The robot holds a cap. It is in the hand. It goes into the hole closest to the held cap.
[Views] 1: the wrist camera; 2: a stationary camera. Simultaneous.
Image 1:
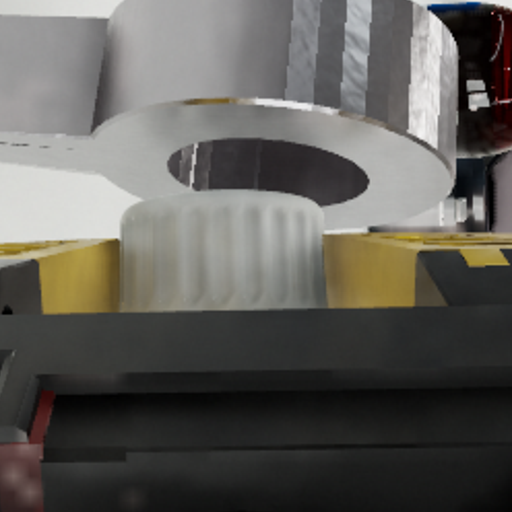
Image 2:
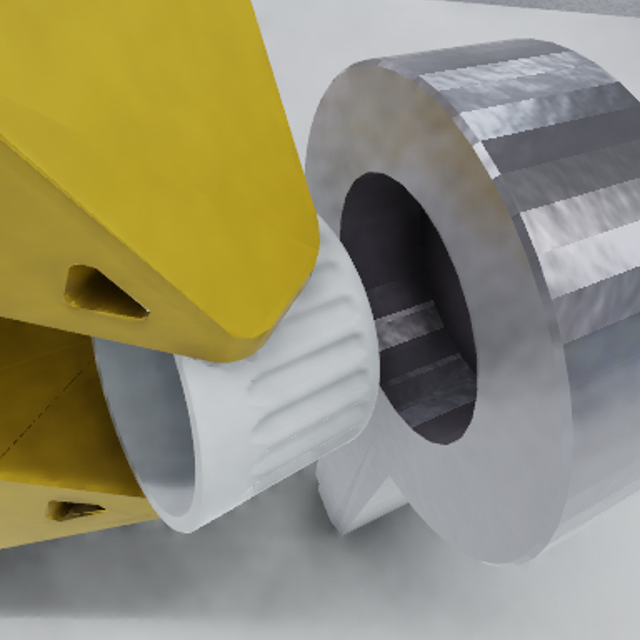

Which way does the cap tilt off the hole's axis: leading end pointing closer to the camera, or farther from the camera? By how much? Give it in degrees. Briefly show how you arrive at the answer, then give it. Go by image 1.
Leading end at [221, 207]
10 mm back along its center line: [223, 276]
If it were straight, that would be at [213, 274]
The difference has a component of 2.1 px farther from the camera
At about 1.73 px/mm, that's 2.1 / 1.73 = 1.2 mm
Its tail end leans asin(1.2 / 10) = 7° that way, so its leading end points closer to the camera
Answer: closer, 7 deg
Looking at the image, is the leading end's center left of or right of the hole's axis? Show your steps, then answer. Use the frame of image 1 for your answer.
Leading end at [221, 207], hole at [266, 176]
Gap along the axis ≈ 7.5 mm
Pushed straight in, it lands at [226, 159]
Its miss has a component of 41.9 px left
Scale that way ≈ 6.71 px/mm
Offset = 41.9 / 6.71 = 6.2 mm
Answer: left
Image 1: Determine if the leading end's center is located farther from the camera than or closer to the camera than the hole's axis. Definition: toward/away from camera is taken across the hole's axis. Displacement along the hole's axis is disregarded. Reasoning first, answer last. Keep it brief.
Image 1: leading end at [221, 207], hole at [266, 176]
Image 2: leading end at [309, 313], hole at [398, 305]
Let g be the gap along the axis, d the offset away from image 1's camera, and s the offset to the right in image 1
s ≈ -6.2 mm
In image 1 it looks 5.2 mm out along the axis: 0.94 g + 0.34 d + 0.01 s = 5.2
In image 2 it looks -2.4 mm across the axis (down is positive): 0.91 d - 0.42 s = -2.4
Solving: g = 7.6 mm, d = -5.5 mm
Answer: closer
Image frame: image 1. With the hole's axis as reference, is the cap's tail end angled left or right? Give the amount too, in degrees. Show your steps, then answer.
Leading end at [221, 207]
10 mm back along its center line: [223, 276]
If it were straight, that would be at [213, 274]
The difference has a component of 9.4 px right
At about 7.05 px/mm, that's 9.4 / 7.05 = 1.3 mm
Its tail end leans asin(1.3 / 10) = 7° that way, so its leading end points left
Answer: right, 7 deg
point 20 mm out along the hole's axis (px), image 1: [254, 305]
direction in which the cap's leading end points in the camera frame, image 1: [-0.02, -0.97, 0.25]
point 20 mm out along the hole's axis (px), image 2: [220, 366]
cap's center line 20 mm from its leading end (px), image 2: [136, 380]
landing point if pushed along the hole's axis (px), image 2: [367, 295]
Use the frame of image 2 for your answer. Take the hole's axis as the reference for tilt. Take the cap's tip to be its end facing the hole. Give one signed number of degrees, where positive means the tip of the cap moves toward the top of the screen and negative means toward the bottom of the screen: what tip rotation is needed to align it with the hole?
-3
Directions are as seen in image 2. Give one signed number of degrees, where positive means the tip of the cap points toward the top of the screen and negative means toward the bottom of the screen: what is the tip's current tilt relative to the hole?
3
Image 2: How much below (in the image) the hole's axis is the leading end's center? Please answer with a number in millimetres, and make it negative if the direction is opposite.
-2.3
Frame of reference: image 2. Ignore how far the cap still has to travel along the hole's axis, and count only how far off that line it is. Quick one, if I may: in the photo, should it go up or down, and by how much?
Down, 2.3 mm
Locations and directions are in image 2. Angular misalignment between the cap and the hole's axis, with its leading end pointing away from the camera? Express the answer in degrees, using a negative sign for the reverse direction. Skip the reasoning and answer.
10
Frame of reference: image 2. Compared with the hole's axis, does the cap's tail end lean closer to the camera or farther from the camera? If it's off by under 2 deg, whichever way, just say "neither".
closer
